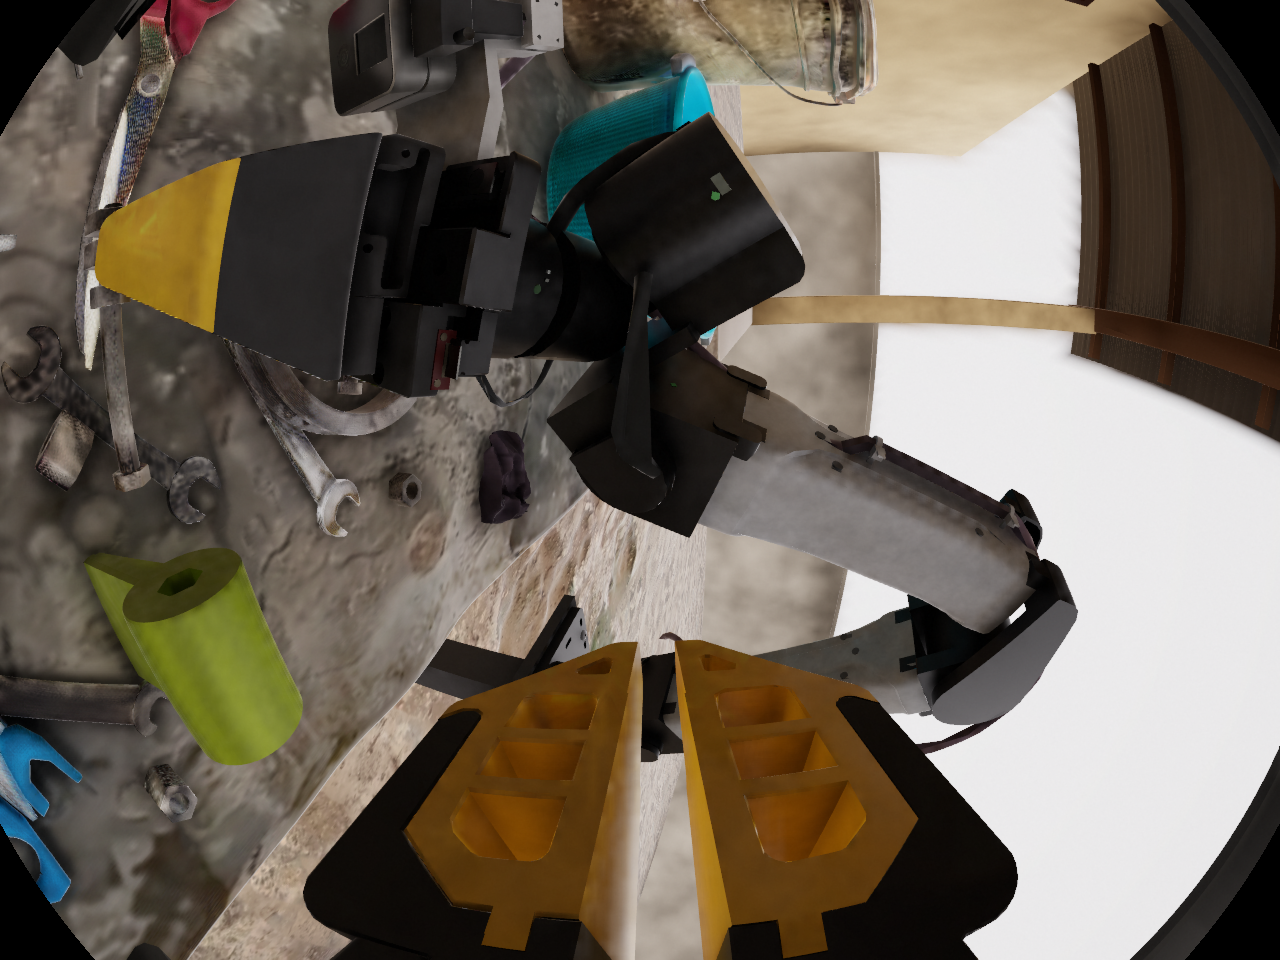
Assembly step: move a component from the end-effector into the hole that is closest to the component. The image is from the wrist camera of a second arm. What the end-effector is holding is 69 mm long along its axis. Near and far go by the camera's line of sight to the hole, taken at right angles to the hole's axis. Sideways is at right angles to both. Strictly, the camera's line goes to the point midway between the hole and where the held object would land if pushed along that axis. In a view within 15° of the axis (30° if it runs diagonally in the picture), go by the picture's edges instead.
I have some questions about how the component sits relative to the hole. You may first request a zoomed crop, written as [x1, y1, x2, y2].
[0, 230, 410, 640]
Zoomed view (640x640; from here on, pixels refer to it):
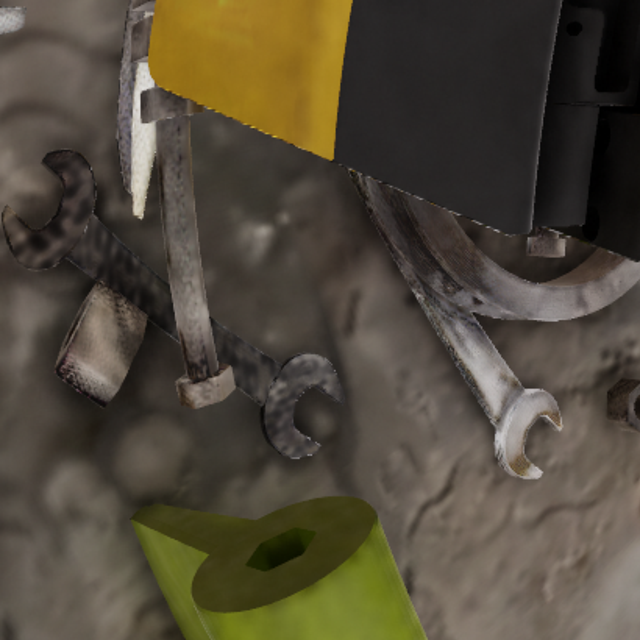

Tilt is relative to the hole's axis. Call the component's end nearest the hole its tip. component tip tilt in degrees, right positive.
-3.6

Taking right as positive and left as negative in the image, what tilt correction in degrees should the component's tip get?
3.6°
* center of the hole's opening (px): (280, 548)
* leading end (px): (208, 396)
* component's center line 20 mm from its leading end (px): (185, 275)
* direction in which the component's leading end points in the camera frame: [-0.10, 0.93, 0.36]
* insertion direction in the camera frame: [0.02, 0.93, 0.36]
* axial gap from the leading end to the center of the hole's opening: 29.1 mm
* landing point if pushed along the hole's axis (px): (263, 553)
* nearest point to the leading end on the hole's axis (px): (226, 390)
